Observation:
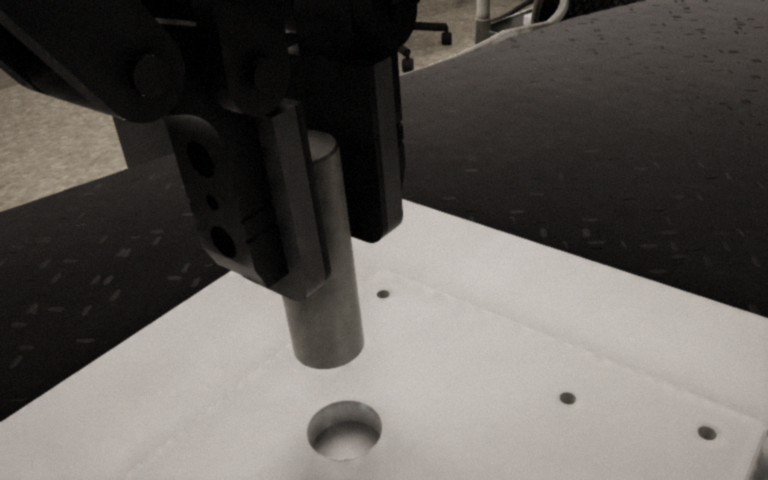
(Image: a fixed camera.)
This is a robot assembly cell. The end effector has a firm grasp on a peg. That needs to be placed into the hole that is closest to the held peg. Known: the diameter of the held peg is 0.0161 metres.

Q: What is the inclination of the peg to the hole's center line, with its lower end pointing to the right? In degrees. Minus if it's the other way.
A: 1.1
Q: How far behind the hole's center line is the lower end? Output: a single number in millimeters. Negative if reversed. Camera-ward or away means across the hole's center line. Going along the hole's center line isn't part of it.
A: 8.2
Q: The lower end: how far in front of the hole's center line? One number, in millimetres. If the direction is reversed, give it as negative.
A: -8.2
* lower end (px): (329, 345)
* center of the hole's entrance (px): (344, 428)
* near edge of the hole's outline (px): (348, 458)
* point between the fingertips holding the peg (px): (313, 219)
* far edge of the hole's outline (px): (340, 401)
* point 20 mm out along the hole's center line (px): (335, 364)
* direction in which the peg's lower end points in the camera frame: [0.08, 0.83, 0.55]
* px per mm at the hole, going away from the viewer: 3.3
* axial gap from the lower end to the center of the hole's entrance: 18.4 mm
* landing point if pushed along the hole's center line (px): (337, 403)
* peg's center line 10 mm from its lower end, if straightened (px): (324, 311)
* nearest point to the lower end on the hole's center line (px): (336, 370)
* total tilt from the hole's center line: 1.1°
